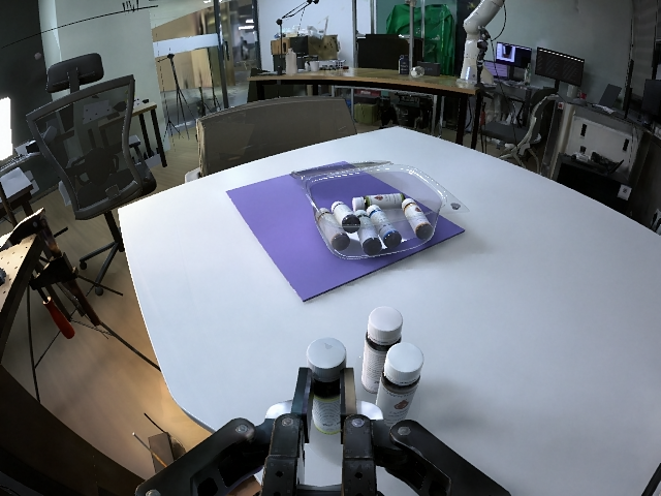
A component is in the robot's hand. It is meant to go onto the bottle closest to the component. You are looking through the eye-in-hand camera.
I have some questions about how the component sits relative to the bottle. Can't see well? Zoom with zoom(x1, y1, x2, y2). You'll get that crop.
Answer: zoom(280, 320, 390, 430)
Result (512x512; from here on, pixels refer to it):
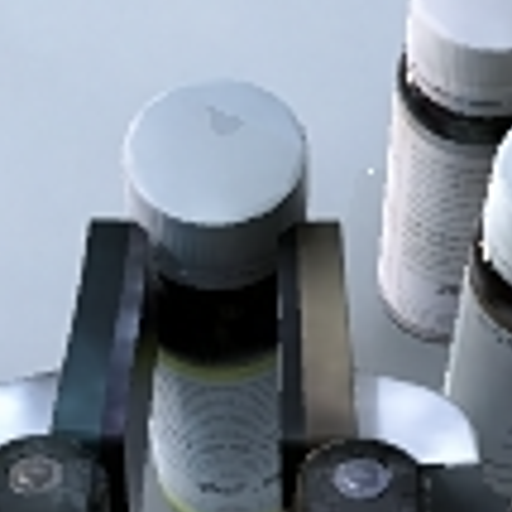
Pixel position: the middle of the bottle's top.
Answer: (218, 241)
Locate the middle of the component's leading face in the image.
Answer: (217, 214)
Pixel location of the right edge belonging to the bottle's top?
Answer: (285, 236)
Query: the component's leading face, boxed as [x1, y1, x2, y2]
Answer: [128, 143, 307, 290]
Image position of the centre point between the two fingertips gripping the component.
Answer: (217, 284)
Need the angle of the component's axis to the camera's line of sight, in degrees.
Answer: 33°
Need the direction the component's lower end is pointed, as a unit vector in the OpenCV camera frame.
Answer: [0.01, 0.81, 0.58]
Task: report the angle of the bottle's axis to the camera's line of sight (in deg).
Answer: 32°
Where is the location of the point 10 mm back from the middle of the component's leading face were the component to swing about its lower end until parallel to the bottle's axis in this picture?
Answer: (214, 166)
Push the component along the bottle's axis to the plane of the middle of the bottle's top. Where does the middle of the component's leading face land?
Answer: (218, 226)
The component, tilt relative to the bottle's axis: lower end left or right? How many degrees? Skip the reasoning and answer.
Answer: Left, 1°
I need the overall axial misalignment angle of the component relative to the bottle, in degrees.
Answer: 1°
